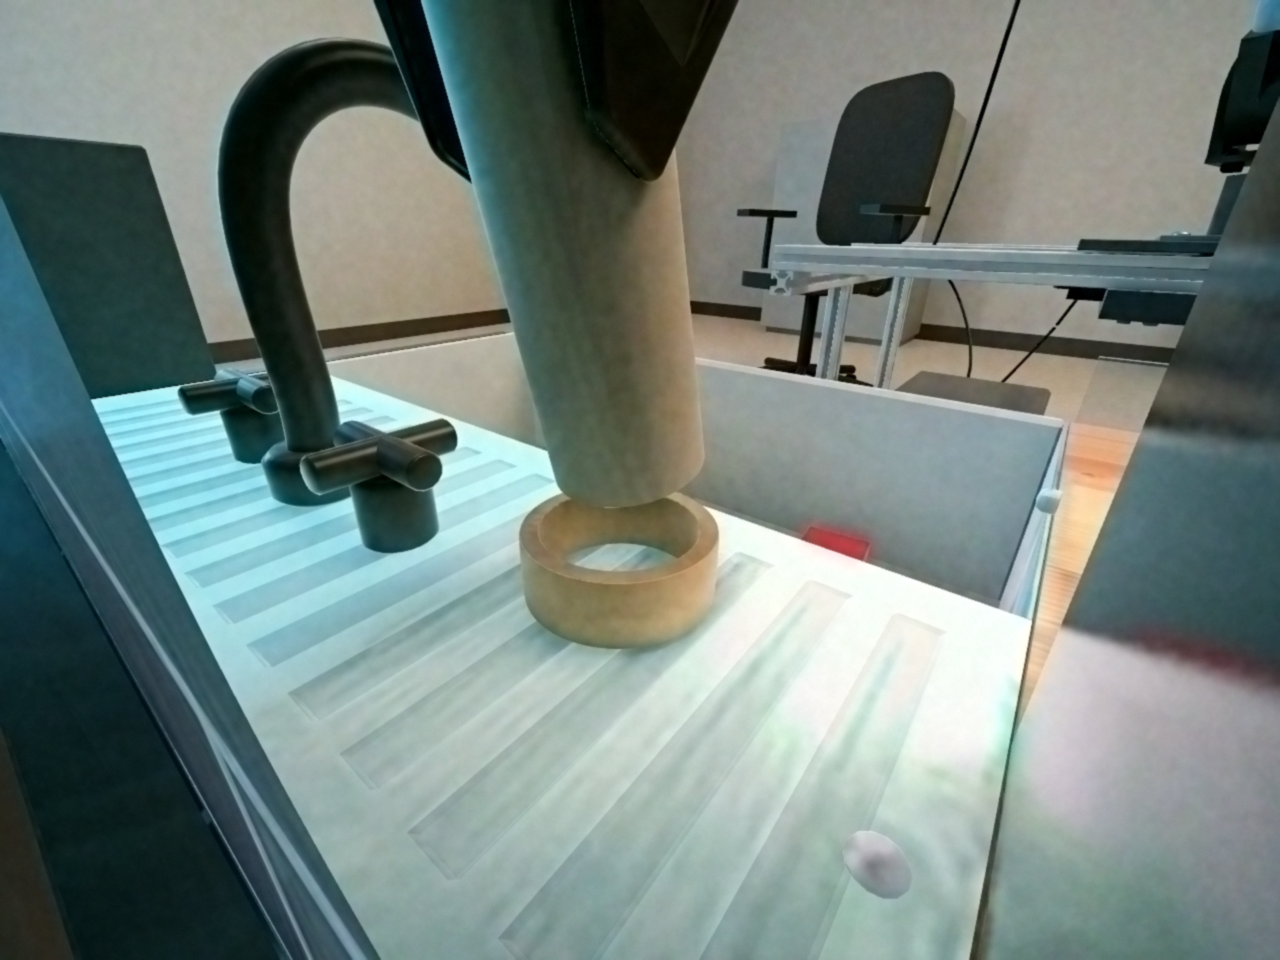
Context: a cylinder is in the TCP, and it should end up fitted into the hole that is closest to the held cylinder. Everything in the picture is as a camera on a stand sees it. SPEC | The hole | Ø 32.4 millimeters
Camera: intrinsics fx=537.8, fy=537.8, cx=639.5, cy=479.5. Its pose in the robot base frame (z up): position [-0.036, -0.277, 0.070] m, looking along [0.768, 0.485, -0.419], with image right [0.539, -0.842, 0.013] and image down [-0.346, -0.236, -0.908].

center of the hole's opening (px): (619, 524)
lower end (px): (629, 463)
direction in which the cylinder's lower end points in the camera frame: [0.15, 0.83, 0.54]
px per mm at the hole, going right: 4.9
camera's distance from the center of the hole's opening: 11.1 cm
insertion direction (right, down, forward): [-0.01, 0.91, 0.42]
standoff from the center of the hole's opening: 13.8 mm
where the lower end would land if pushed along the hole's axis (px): (629, 525)
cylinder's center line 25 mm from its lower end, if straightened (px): (630, 331)

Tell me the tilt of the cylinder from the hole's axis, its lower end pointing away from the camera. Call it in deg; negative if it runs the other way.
+8

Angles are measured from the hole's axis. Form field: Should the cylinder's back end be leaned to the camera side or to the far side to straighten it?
The back end should be leaned 8° to the far side.

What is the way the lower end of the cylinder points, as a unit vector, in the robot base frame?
[0.21, -0.06, -0.98]

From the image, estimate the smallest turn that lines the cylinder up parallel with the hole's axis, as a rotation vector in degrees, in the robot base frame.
[3, 12, 0]

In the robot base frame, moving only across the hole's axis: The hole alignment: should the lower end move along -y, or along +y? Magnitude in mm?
1.8 mm +y

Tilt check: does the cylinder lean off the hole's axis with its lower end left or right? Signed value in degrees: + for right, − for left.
+9

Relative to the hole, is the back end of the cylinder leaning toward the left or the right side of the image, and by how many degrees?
Toward the left side, 9 degrees

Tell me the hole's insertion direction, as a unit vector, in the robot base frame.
[0.00, 0.00, -1.00]

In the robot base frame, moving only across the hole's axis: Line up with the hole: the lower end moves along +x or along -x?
-x
